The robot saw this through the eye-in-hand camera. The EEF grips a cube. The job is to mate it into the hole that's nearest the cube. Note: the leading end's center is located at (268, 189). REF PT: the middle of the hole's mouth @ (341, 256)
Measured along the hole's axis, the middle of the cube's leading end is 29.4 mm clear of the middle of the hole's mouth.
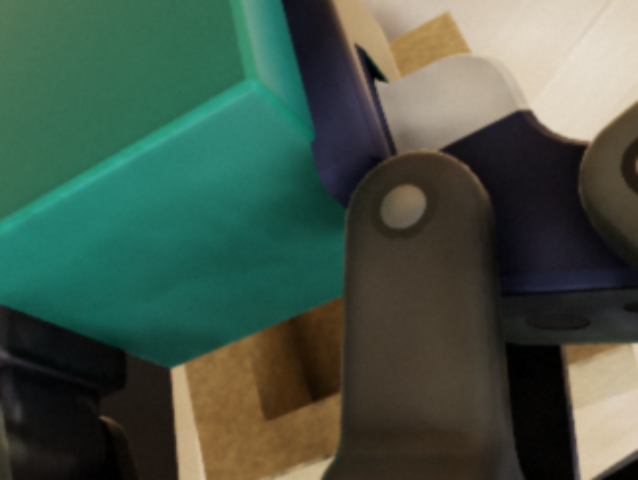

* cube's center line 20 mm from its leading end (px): (193, 131)
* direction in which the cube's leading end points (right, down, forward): [0.53, 0.43, 0.73]
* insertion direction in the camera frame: [0.46, 0.39, 0.79]
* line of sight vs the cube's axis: 41 deg
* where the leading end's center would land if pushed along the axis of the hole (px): (336, 247)
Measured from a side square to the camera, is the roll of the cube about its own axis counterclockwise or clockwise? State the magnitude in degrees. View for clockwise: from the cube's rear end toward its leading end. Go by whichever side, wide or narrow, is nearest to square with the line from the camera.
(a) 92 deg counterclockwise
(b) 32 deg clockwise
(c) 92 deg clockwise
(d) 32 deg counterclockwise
b
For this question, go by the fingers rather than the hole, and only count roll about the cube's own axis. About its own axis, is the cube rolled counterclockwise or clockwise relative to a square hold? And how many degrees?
1 deg clockwise
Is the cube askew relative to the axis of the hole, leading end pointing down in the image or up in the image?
down
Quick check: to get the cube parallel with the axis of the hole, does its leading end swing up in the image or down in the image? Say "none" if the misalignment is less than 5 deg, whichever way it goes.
none
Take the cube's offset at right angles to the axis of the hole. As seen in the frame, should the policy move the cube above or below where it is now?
Below
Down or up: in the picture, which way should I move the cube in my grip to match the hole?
down
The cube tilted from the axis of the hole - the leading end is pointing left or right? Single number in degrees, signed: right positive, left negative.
5
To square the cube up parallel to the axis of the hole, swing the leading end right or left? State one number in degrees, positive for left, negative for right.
5
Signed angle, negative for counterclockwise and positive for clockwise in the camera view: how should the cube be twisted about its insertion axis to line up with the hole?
-3°
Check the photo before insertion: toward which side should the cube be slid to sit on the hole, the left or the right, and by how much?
The right, 0.8 mm
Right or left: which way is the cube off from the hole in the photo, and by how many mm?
Left, 0.8 mm
